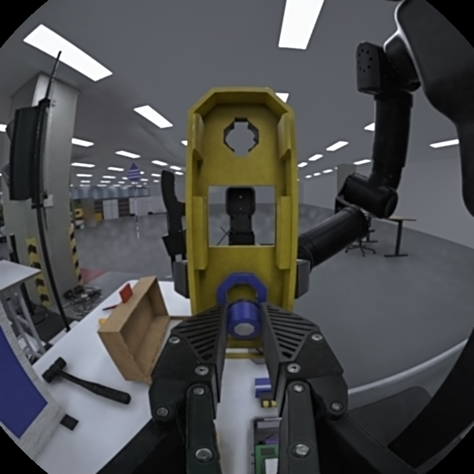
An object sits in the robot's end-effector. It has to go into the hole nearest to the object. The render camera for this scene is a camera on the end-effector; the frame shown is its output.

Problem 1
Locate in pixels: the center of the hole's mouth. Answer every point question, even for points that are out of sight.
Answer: [241, 299]

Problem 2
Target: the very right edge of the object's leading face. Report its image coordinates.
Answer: [258, 307]

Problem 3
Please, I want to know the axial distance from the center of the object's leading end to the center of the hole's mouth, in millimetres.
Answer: 7.3 mm

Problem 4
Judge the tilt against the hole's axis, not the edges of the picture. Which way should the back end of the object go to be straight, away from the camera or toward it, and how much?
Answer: Toward the camera, 19 degrees.

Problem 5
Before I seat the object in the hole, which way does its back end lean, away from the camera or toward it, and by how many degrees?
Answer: Away from the camera, by 19 degrees.

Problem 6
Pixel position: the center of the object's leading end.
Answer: [243, 307]

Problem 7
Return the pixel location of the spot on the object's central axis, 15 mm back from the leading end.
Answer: [244, 324]

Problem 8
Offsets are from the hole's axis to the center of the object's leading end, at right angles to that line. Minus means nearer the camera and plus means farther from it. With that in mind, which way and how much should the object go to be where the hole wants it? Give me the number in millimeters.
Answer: -3.7 mm

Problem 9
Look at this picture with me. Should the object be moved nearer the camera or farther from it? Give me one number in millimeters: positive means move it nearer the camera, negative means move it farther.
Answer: +3.7 mm

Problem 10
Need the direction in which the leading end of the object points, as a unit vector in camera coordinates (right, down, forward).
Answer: [-0.01, -0.44, 0.90]

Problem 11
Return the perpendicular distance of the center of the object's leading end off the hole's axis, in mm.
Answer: 3.8 mm
